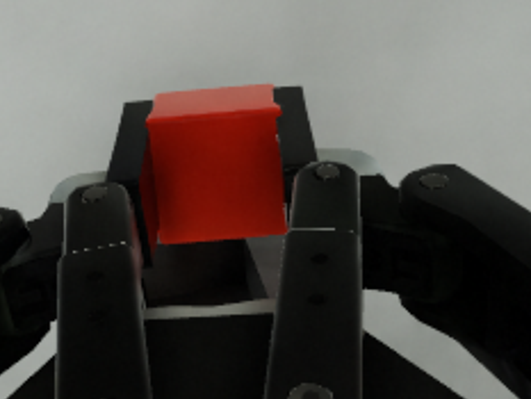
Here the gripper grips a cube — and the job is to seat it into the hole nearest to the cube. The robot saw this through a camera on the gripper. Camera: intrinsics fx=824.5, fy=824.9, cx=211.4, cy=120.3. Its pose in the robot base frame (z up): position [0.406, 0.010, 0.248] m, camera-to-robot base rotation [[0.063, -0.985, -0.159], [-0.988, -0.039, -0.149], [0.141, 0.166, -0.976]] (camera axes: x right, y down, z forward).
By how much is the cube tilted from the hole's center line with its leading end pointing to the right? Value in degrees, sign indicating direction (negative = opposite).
-1
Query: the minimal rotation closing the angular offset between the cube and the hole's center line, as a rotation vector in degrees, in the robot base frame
[2, -10, 1]
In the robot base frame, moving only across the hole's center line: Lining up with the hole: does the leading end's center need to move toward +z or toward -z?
-z
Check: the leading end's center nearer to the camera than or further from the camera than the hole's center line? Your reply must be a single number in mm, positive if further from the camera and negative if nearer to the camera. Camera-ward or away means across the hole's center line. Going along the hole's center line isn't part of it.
-7.5
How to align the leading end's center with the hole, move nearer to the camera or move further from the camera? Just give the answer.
Further
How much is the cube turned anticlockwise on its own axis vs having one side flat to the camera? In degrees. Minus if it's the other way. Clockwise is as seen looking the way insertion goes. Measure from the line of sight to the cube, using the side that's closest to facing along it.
-2
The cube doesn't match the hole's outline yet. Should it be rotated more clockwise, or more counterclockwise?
It should be rotated more counterclockwise.
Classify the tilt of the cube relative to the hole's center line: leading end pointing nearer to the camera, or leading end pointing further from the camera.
Nearer
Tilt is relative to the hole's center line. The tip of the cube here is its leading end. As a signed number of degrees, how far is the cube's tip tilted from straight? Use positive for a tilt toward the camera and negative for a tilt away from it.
+10°
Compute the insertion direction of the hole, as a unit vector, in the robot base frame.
[-0.96, -0.19, -0.22]
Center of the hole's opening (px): (186, 274)
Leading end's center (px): (225, 219)
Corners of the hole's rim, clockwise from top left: (112, 251), (241, 228), (270, 301), (120, 329)
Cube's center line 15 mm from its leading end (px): (219, 159)
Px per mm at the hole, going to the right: 3.9
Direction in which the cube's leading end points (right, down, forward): [0.10, 0.97, 0.22]
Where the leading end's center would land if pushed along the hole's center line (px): (232, 286)
